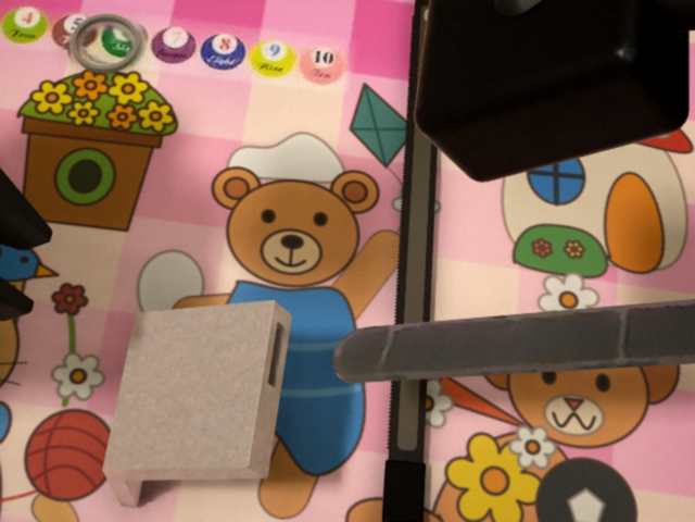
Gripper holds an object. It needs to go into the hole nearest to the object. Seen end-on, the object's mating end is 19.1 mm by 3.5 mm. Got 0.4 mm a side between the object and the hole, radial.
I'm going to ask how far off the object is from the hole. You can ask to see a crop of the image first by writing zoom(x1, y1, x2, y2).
zoom(180, 162, 540, 522)
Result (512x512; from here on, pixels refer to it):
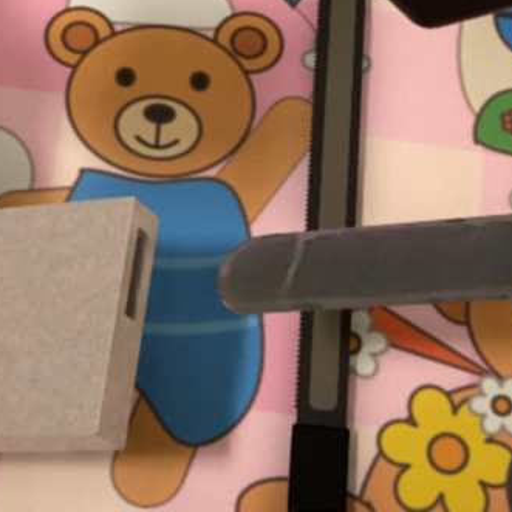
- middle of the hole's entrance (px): (136, 273)
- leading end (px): (221, 275)
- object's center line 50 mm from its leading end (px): (451, 259)
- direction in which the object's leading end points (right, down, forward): [-0.89, 0.10, 0.45]
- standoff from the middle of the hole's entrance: 19 mm
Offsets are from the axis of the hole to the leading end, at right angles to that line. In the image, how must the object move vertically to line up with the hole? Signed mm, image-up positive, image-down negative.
+2 mm
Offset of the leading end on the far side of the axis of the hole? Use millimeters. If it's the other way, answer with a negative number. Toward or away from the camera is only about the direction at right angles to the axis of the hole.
+2
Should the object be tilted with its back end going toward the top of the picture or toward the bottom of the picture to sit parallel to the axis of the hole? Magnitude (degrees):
0°
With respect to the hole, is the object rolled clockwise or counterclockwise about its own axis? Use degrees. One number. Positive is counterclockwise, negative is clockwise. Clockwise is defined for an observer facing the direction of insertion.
-20
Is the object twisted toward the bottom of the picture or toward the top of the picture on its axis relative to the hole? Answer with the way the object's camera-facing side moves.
up
